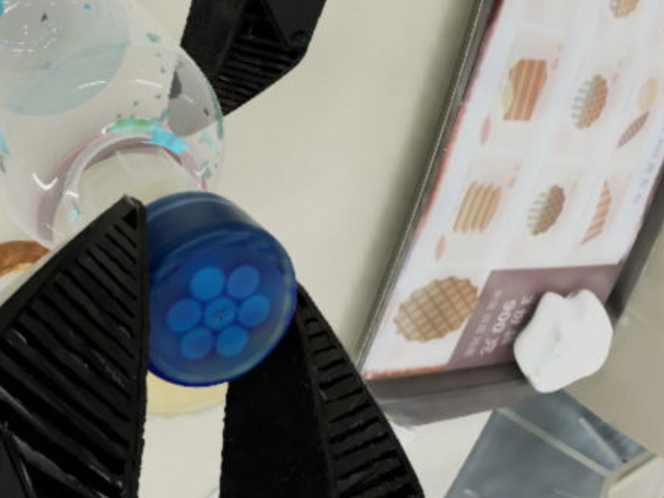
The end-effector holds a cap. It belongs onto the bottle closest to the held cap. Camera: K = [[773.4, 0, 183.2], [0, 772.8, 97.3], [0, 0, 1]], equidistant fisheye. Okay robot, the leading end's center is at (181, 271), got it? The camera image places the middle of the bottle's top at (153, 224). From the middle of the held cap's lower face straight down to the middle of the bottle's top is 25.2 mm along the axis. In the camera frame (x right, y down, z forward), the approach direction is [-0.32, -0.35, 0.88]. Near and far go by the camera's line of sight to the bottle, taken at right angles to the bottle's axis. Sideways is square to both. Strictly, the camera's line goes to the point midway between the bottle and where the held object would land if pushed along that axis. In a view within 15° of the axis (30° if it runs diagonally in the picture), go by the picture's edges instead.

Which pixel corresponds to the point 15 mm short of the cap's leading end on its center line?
(216, 309)
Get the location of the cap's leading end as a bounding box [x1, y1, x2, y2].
[97, 190, 258, 346]
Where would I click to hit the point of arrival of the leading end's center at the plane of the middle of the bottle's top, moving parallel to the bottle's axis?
(141, 206)
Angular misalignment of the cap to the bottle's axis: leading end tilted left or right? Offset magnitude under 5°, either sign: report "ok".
left
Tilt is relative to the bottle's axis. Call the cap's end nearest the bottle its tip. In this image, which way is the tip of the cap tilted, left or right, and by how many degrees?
Left, 6.4 degrees
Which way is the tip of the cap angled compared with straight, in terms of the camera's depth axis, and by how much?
Away from the camera, 5.0°
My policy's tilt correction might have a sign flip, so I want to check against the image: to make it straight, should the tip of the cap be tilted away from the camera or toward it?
The tip should be tilted toward the camera.
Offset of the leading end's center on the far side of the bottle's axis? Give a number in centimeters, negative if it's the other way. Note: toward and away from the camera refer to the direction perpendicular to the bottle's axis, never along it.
-0.54
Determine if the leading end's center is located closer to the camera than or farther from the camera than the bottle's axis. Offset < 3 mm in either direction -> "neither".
closer
